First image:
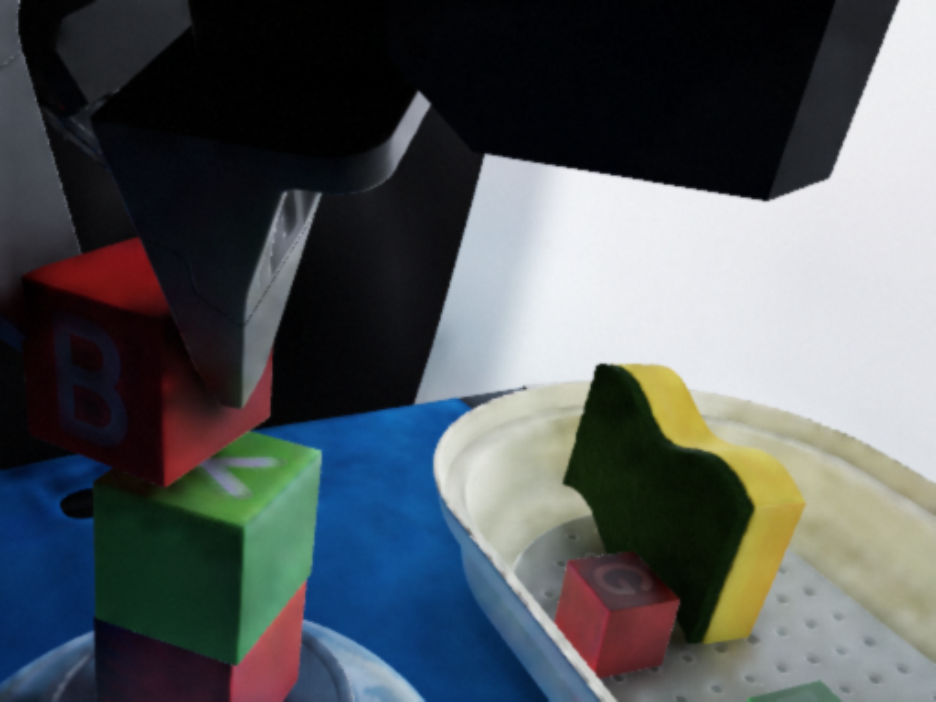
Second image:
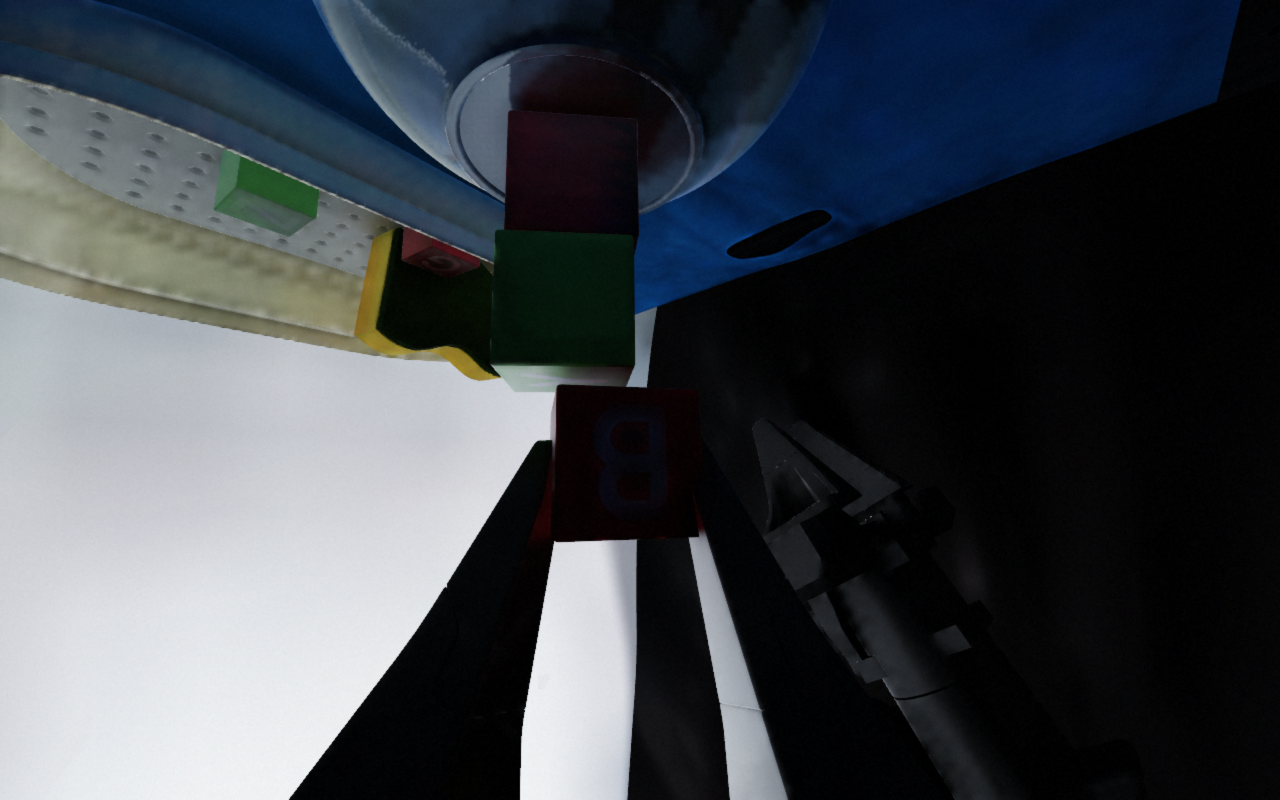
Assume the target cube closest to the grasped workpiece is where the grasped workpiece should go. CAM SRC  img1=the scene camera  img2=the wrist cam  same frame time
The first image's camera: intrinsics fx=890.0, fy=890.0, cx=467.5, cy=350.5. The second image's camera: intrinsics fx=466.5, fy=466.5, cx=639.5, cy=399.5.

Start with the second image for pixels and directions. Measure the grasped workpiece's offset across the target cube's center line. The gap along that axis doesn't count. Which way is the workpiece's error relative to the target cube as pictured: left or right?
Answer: Right
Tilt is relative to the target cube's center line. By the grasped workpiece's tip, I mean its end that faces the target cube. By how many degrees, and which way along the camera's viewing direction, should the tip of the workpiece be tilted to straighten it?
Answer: 2.4° toward the camera
